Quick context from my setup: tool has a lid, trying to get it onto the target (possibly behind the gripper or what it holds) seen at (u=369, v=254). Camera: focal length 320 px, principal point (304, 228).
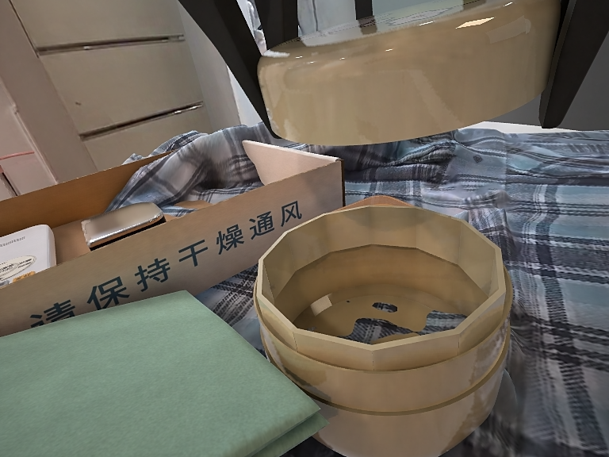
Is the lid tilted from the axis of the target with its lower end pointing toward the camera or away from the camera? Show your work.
If it were straight, the lid would be seen about 83° from end-on
It's seen about 76° from end-on
Its tail end leans 83 - 76 = 7° toward the camera, so its lower end points away from the camera
=> Away
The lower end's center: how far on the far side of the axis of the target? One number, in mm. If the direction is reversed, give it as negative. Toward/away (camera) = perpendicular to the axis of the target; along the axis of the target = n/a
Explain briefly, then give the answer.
Lower end at (392, 94), target at (369, 254)
Gap along the axis ≈ 39.6 mm
Pushed straight on, it lands at (396, 213)
Its miss has a component of 39.6 px away from the camera
Scale that way ≈ 1.53 px/mm
Offset = 39.6 / 1.53 = 25.9 mm
=> 25.9
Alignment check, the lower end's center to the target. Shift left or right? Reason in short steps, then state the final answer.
Lower end at (392, 94), target at (369, 254)
Gap along the axis ≈ 39.6 mm
Pushed straight on, it lands at (396, 213)
Its miss has a component of 28.5 px right
Scale that way ≈ 3.18 px/mm
Offset = 28.5 / 3.18 = 9.0 mm
=> Left
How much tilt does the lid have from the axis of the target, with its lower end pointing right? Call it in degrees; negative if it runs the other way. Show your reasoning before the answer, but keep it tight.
Lower end at (392, 94)
20 mm back along its center line: (387, 15)
If it were straight, that would be at (389, 15)
The difference has a component of 2.9 px left
At about 3.96 px/mm, that's 2.9 / 3.96 = 0.7 mm
Its tail end leans asin(0.7 / 20) = 2° that way, so its lower end points right
=> 2
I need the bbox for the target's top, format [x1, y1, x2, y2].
[255, 204, 505, 347]
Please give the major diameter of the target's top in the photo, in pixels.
250 px
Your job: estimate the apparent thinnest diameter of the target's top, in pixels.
142 px
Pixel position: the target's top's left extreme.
(260, 258)
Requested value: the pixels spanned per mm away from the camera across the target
1.9
